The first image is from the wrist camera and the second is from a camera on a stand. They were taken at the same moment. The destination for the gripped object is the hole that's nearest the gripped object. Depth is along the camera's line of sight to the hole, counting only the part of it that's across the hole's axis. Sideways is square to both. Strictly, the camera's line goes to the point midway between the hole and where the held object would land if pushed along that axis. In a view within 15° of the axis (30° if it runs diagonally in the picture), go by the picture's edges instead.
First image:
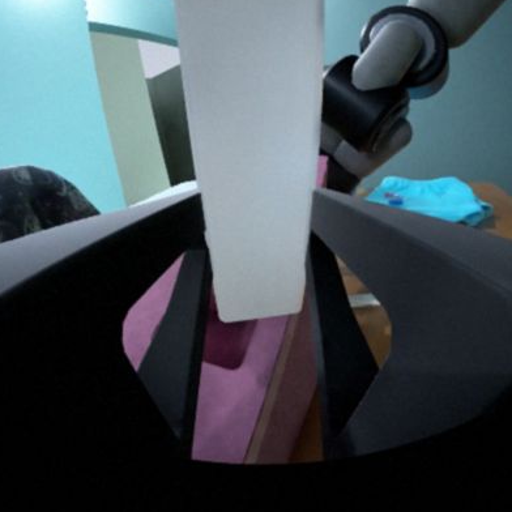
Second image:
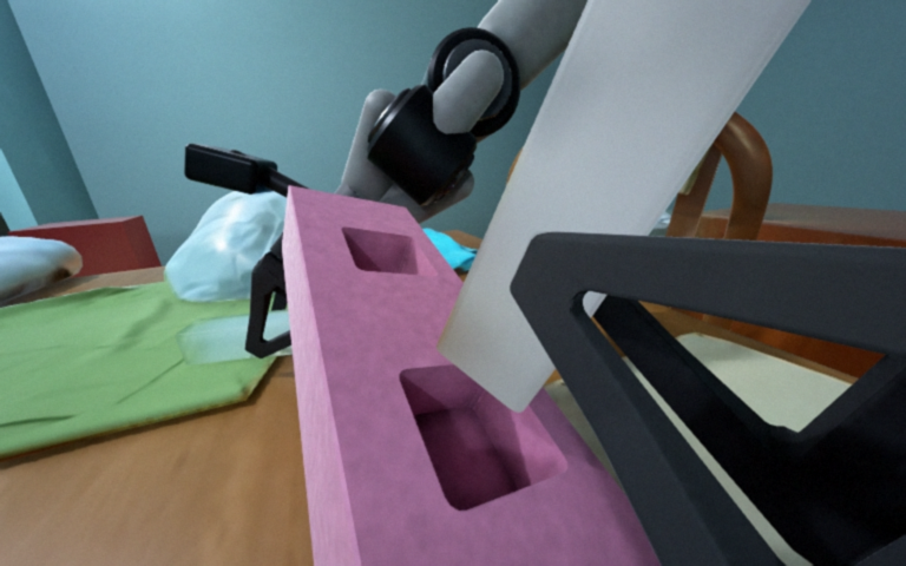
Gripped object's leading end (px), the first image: [254, 288]
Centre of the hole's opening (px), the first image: [209, 316]
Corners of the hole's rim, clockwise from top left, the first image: [187, 273], [268, 289], [239, 372], [146, 344]
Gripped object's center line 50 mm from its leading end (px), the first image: [249, 153]
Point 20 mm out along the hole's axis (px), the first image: [199, 278]
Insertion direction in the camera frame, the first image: [0.07, 0.71, 0.70]
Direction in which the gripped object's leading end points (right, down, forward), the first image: [0.05, 0.74, 0.67]
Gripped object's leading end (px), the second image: [497, 360]
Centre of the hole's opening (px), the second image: [481, 417]
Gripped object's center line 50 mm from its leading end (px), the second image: [588, 193]
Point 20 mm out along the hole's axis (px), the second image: [518, 359]
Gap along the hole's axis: 3.5 mm
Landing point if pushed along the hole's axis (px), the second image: [492, 368]
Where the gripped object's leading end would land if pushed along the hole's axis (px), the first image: [255, 294]
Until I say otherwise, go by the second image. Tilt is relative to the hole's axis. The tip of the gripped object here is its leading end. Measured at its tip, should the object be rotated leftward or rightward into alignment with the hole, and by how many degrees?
Leftward, 2°
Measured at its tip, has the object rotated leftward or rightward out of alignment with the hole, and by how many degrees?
Rightward, 2°
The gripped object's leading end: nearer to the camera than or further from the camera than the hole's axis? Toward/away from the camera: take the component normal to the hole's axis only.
Further
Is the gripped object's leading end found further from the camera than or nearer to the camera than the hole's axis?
Further
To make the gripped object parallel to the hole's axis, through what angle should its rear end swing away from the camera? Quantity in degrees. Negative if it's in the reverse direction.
-2
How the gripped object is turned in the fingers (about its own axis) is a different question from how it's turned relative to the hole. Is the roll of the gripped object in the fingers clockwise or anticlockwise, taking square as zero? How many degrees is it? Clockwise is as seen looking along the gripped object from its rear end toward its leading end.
Anticlockwise, 11°
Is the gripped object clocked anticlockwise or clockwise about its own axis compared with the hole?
Anticlockwise
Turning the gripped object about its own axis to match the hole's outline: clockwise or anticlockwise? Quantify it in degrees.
Clockwise, 27°
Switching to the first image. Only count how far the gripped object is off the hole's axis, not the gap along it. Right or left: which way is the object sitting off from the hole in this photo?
right
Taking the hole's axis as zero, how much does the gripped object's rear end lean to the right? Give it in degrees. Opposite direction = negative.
+1
